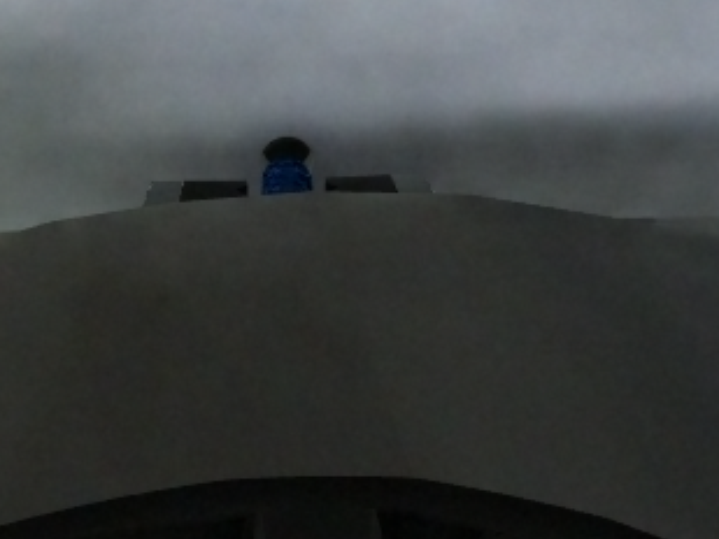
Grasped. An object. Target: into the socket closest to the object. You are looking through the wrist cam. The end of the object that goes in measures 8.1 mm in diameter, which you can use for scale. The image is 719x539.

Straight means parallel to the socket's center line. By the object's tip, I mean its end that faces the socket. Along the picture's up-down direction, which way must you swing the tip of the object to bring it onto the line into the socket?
Downward

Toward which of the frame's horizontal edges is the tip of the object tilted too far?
Toward the top edge

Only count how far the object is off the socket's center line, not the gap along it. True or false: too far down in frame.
True
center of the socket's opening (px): (287, 163)
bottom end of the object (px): (286, 179)
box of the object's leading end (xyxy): [261, 156, 312, 201]
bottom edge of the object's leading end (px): (286, 201)
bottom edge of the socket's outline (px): (286, 188)
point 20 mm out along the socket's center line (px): (288, 195)

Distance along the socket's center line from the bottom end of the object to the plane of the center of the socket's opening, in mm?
Hard to tell from nearly end-on: about 0 to 10 mm. A look from the side would settle it.
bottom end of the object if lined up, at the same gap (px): (287, 168)
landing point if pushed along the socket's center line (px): (286, 173)
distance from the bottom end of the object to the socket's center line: 2 mm
